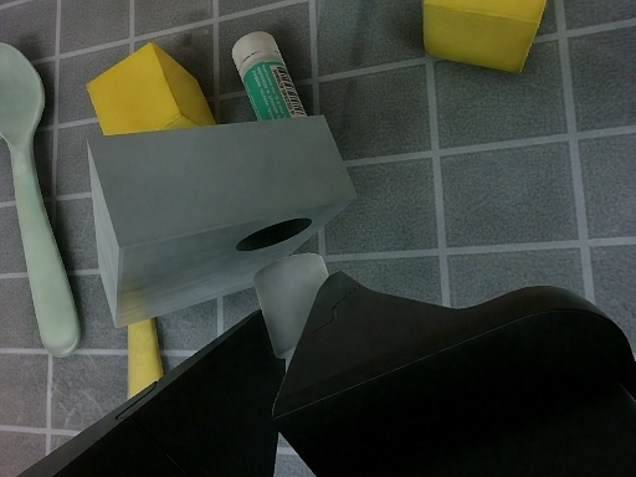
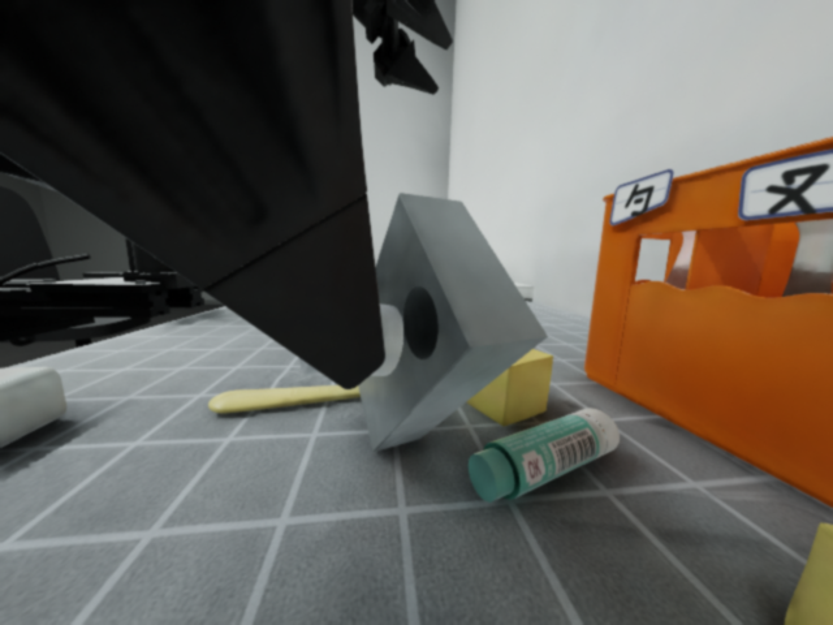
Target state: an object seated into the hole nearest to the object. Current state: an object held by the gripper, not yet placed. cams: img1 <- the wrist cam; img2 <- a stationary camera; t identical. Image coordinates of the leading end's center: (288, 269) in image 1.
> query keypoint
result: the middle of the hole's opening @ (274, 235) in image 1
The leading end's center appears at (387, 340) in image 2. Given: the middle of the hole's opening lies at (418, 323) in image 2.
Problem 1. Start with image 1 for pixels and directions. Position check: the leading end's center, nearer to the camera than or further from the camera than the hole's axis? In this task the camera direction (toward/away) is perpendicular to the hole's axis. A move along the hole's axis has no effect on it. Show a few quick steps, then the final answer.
Image 1: leading end at (288, 269), hole at (274, 235)
Image 2: leading end at (387, 340), hole at (418, 323)
Let g be the gap along the axis, d the offset away from image 1's camera, and s the offset to the right in image 1
s ≈ 0.3 mm
In image 1 it looks 9.8 mm out along the axis: 0.97 g + 0.23 d = 9.8
In image 2 it looks 4.0 mm across the axis (down is positive): 0.84 d + 0.54 s = 4.0
Solving: g = 9.0 mm, d = 4.6 mm
=> further
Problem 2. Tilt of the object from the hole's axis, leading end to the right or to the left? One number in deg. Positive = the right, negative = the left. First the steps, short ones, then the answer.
Leading end at (288, 269)
10 mm back along its center line: (299, 304)
If it were straight, that would be at (301, 305)
The difference has a component of 2.0 px to the left
At about 3.88 px/mm, that's 2.0 / 3.88 = 0.5 mm
Its rear end leans asin(0.5 / 10) = 3° that way, so its leading end points to the right
=> 3
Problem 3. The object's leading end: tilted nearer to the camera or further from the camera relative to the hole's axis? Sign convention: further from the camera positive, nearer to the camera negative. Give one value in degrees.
10
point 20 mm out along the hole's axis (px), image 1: (301, 308)
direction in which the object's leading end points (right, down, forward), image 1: [-0.31, -0.88, 0.37]
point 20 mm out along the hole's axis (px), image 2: (348, 329)
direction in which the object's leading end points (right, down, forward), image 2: [0.87, 0.13, 0.48]
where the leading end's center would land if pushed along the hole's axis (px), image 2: (416, 337)
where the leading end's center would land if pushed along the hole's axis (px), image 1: (276, 238)
